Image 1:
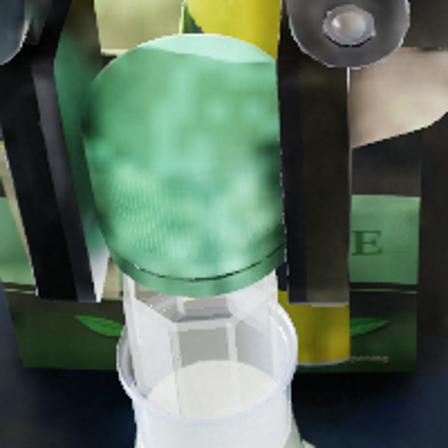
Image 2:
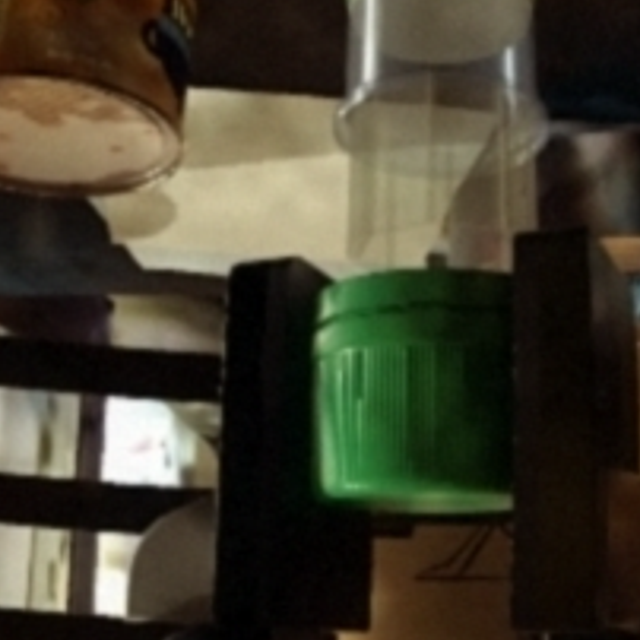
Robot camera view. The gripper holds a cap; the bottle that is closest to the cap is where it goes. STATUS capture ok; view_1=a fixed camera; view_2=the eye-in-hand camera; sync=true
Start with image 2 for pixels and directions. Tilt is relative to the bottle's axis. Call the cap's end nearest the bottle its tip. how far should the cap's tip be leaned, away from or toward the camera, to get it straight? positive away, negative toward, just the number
+3°
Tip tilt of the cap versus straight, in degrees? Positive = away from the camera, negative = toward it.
-3°
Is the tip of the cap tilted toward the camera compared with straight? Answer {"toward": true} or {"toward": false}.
{"toward": true}
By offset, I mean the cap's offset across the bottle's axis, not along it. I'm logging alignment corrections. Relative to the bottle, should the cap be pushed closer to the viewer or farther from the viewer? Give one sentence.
It should be pushed farther from the viewer.
